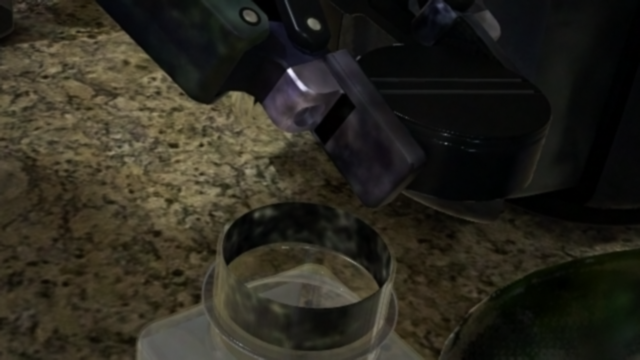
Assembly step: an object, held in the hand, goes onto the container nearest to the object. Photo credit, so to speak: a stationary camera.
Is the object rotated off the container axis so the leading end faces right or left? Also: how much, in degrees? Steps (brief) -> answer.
Leading end at (435, 148)
20 mm back along its center line: (453, 85)
If it were straight, that would be at (449, 86)
The difference has a component of 3.0 px right
At about 3.68 px/mm, that's 3.0 / 3.68 = 0.8 mm
Its top leans asin(0.8 / 20) = 2° that way, so its leading end points left
=> 2° left
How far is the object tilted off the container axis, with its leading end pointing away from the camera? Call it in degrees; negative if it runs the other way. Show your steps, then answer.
If it were straight, the object would be seen about 60° from end-on
It's seen about 63° from end-on
Its top leans 63 - 60 = 3° farther from the camera, so its leading end points closer to the camera
=> -3
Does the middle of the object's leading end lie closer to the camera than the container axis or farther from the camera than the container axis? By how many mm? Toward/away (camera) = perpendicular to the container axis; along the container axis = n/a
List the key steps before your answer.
Leading end at (435, 148), container at (307, 250)
Gap along the axis ≈ 28.1 mm
Pushed straight on, it lands at (418, 227)
Its miss has a component of 43.7 px farther from the camera
Scale that way ≈ 2.02 px/mm
Offset = 43.7 / 2.02 = 21.6 mm
=> 21.6 mm farther
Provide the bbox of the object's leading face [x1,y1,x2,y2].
[339, 102, 532, 203]
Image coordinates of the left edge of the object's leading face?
(340, 127)
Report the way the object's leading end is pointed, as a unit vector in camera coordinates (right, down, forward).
[-0.17, 0.84, 0.51]
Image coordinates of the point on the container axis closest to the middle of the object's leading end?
(319, 168)
